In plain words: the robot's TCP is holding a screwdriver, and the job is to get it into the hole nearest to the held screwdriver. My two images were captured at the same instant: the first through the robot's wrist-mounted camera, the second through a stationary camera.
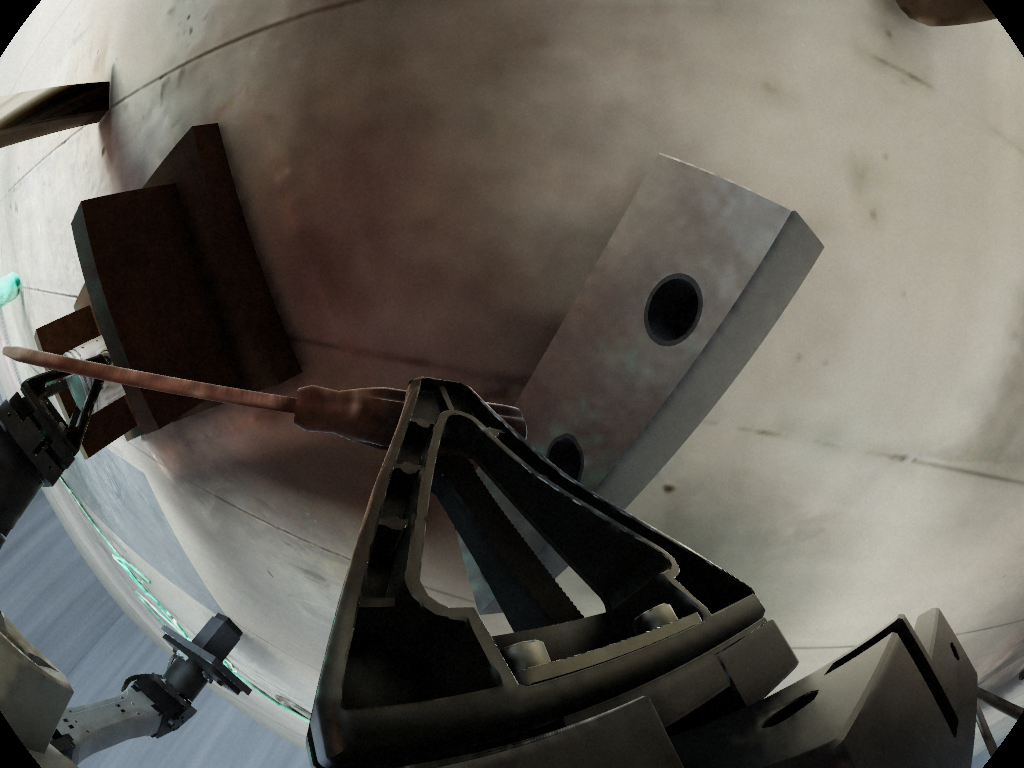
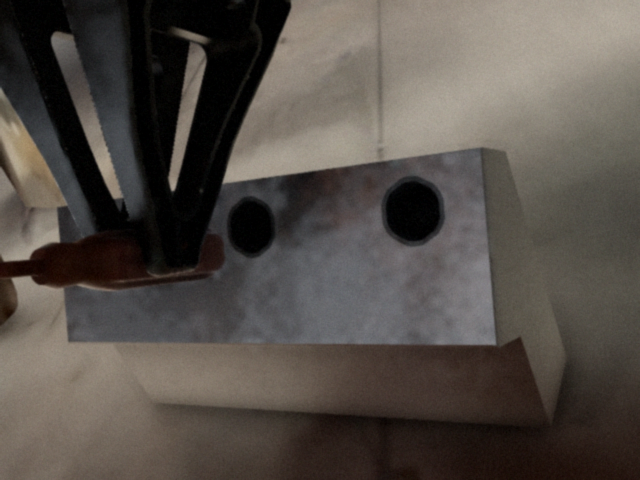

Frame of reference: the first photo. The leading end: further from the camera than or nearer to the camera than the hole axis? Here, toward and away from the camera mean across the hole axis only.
further
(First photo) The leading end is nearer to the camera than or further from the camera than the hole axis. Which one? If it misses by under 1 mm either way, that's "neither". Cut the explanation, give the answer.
further
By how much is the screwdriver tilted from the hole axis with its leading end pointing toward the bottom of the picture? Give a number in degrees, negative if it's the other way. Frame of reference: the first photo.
-1
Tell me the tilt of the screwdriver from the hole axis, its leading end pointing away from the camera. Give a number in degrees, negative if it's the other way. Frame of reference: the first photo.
-1
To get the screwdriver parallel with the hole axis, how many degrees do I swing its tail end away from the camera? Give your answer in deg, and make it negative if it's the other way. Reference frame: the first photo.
-1
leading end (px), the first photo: (517, 434)
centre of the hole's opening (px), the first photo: (562, 465)
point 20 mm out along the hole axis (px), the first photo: (498, 460)
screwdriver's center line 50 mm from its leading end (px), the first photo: (318, 409)
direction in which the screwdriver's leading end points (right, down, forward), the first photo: [0.86, 0.15, 0.48]
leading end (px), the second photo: (209, 251)
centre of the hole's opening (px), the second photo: (250, 227)
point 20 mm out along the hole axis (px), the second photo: (204, 229)
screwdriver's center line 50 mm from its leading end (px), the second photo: (60, 265)
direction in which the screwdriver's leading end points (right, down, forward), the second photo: [0.51, -0.04, 0.86]
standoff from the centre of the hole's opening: 14 mm
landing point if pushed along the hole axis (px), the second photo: (242, 249)
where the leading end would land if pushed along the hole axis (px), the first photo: (561, 440)
